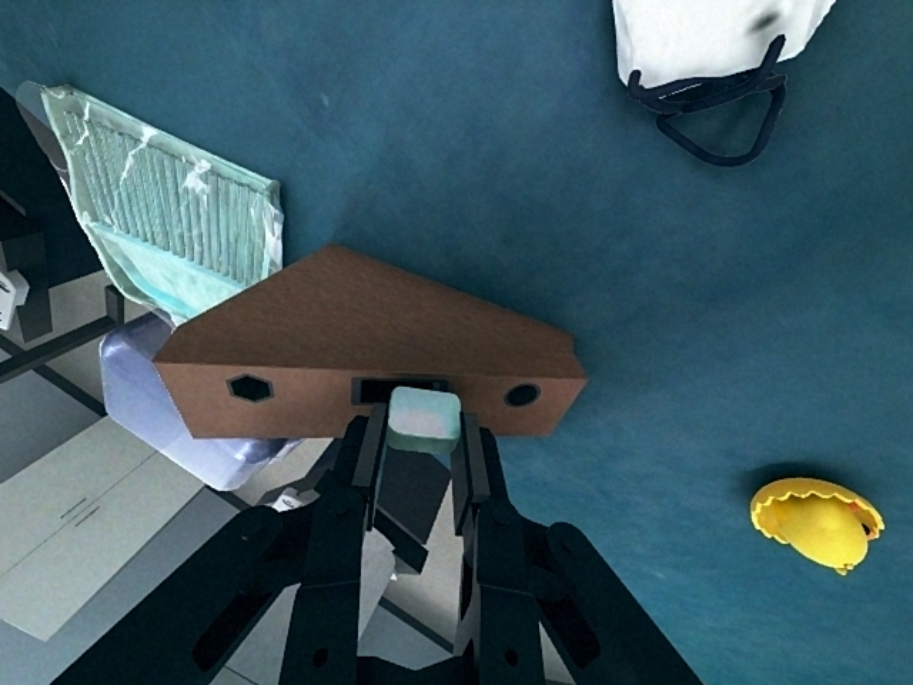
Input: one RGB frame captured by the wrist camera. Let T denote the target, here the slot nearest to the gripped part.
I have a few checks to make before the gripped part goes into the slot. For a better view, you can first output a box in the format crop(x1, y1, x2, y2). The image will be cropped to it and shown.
crop(320, 310, 510, 500)
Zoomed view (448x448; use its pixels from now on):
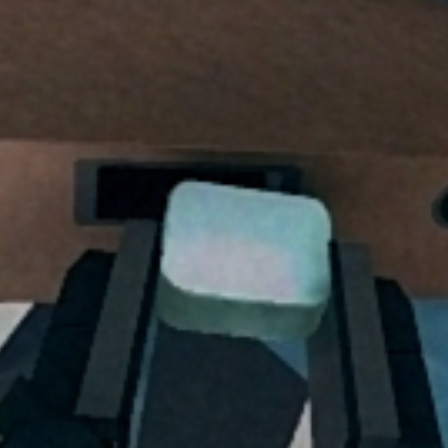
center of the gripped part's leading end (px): [247, 209]
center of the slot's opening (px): [189, 195]
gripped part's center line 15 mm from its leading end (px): [242, 280]
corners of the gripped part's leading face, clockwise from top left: [175, 178], [327, 200], [314, 238], [168, 218]
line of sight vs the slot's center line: 50°
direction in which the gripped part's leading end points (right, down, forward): [-0.03, -0.60, 0.80]
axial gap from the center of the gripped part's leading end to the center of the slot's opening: 4 mm
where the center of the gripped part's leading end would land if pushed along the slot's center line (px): [246, 193]
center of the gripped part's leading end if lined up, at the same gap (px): [189, 212]
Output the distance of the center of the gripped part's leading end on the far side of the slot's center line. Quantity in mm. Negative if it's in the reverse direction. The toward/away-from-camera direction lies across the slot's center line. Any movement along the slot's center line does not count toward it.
0
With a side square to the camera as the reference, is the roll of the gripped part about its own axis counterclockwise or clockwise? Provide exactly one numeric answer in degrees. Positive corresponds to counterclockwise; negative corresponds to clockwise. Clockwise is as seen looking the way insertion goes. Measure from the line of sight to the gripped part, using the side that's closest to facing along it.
-7
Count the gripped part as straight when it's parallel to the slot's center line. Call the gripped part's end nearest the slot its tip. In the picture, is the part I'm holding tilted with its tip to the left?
No
